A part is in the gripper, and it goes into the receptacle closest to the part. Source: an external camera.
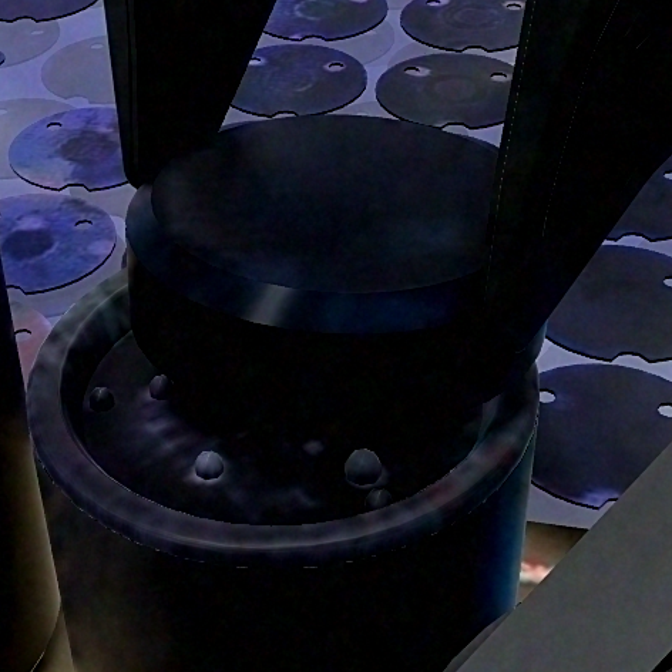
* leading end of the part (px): [335, 306]
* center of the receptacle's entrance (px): [278, 365]
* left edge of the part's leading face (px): [129, 302]
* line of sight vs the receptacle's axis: 51 degrees
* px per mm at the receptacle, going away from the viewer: 4.4
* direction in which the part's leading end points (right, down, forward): [0.01, 0.82, 0.57]
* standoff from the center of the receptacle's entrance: 5.7 mm
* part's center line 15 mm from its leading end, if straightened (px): [334, 216]
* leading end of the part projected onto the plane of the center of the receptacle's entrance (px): [335, 337]
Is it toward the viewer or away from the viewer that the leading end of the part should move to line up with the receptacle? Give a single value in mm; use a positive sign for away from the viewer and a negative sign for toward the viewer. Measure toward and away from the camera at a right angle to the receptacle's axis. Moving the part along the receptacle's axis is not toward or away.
-6.2
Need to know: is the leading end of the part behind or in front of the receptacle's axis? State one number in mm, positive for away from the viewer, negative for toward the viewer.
6.2
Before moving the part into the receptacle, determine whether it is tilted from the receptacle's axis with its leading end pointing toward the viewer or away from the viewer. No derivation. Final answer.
toward
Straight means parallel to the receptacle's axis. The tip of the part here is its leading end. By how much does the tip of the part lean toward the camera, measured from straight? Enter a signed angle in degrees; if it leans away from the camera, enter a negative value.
5°
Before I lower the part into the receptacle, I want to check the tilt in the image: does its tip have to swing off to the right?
Yes
